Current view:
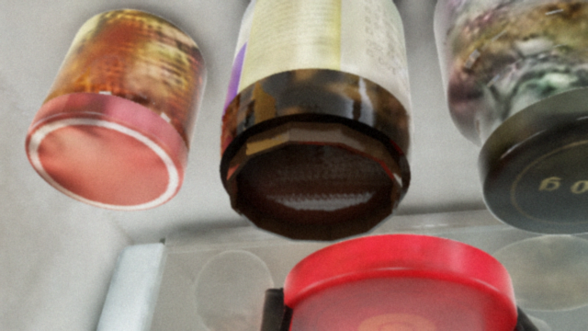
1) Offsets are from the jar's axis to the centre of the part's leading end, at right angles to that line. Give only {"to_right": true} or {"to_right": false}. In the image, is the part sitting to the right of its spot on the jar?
{"to_right": true}
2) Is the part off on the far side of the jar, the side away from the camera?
Yes
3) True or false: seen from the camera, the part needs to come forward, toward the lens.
True
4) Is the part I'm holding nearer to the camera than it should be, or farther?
It's farther than it should be.
